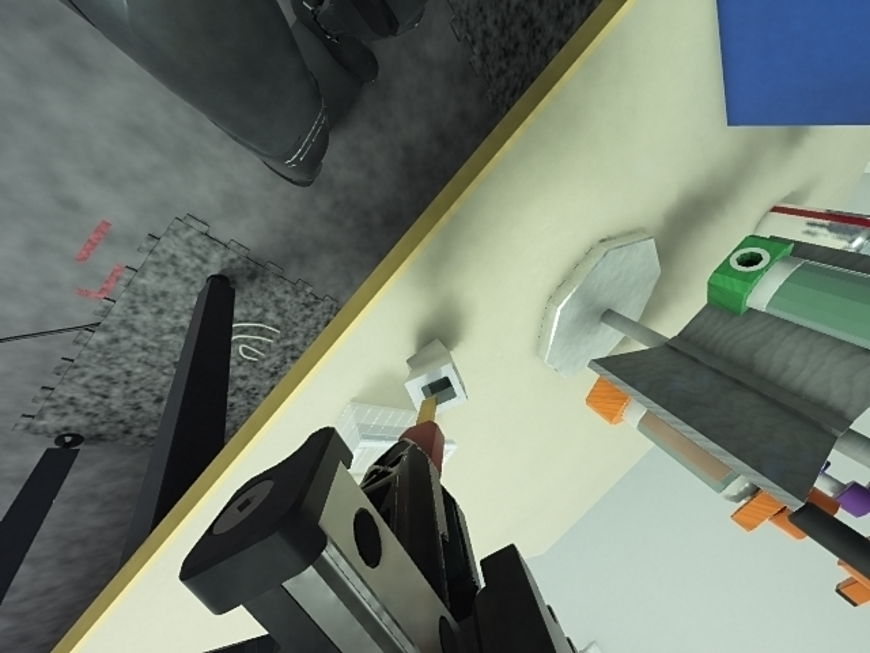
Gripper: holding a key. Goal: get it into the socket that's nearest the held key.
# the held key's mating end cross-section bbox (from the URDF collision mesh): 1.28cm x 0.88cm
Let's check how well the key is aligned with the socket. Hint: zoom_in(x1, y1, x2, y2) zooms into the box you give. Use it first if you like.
zoom_in(370, 320, 510, 460)
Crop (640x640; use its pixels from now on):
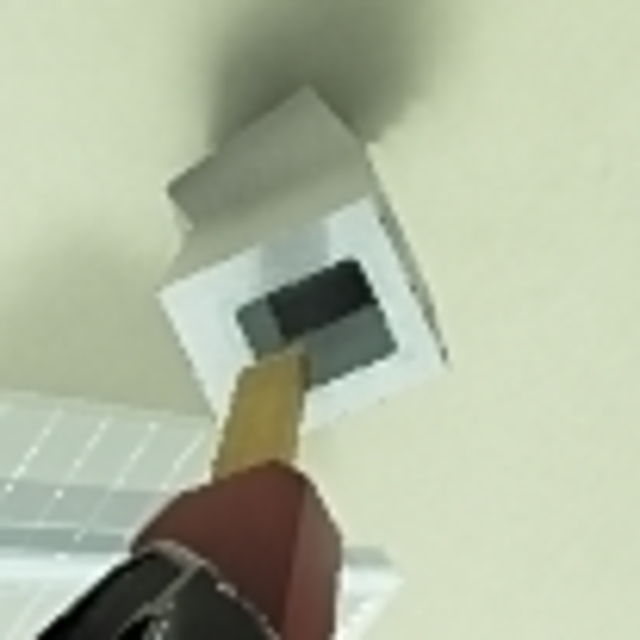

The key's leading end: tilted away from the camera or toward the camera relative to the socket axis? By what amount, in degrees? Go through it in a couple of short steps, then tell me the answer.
If it were straight, the key would be seen about 17° from end-on
It's seen about 32° from end-on
Its tail end leans 32 - 17 = 15° away from the camera, so its leading end points toward the camera
Answer: toward, 15°

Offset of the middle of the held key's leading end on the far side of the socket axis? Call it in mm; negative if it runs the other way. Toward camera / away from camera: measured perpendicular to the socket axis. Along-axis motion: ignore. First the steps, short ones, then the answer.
Leading end at [276, 359], socket at [315, 330]
Gap along the axis ≈ 9.3 mm
Pushed straight in, it lands at [280, 338]
Its miss has a component of 12.9 px away from the camera
Scale that way ≈ 7.53 px/mm
Offset = 12.9 / 7.53 = 1.7 mm
Answer: 1.7
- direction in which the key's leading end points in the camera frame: [0.10, -0.30, 0.95]
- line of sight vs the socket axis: 16°
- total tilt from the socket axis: 15°
